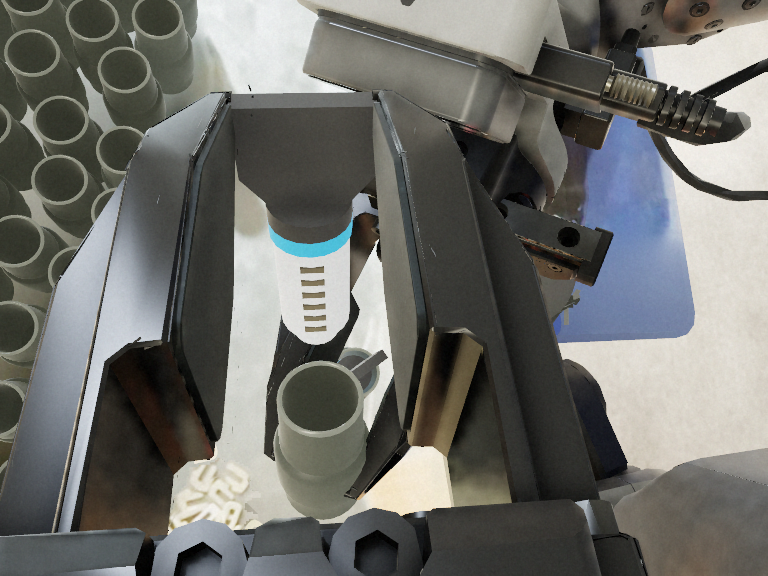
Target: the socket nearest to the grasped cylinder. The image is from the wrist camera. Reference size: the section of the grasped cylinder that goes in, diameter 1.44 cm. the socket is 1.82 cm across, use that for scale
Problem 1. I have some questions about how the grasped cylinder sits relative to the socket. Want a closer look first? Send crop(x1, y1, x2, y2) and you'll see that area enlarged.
crop(0, 20, 440, 460)
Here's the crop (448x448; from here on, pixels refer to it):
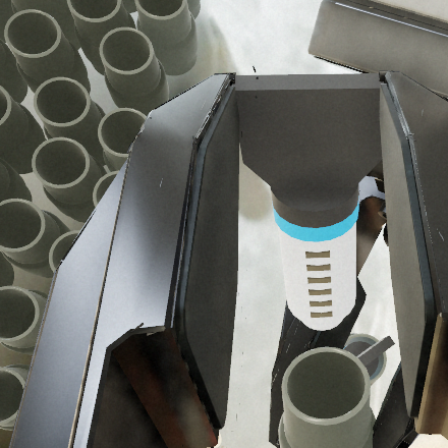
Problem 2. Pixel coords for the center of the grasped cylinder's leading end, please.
[322, 311]
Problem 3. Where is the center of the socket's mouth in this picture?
[326, 382]
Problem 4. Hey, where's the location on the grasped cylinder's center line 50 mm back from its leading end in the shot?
[311, 124]
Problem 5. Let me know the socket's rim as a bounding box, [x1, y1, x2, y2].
[286, 350, 365, 418]
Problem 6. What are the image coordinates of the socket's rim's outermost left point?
[286, 385]
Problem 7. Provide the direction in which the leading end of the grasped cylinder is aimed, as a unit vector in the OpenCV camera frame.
[-0.04, 0.65, 0.76]
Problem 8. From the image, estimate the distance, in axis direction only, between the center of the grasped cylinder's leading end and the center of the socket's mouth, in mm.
20.4 mm
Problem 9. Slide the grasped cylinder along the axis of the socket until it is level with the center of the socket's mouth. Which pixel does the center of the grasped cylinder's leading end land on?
[325, 362]
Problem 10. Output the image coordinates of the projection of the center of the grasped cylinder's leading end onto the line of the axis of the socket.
[323, 333]
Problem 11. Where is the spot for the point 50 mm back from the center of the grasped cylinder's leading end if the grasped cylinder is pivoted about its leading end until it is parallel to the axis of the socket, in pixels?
[312, 126]
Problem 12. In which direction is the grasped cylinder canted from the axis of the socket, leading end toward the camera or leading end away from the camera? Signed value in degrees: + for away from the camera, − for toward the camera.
-1
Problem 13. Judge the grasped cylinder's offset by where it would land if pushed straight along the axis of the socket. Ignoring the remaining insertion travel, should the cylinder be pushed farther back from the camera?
No.
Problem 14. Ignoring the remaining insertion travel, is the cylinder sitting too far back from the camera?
Yes.
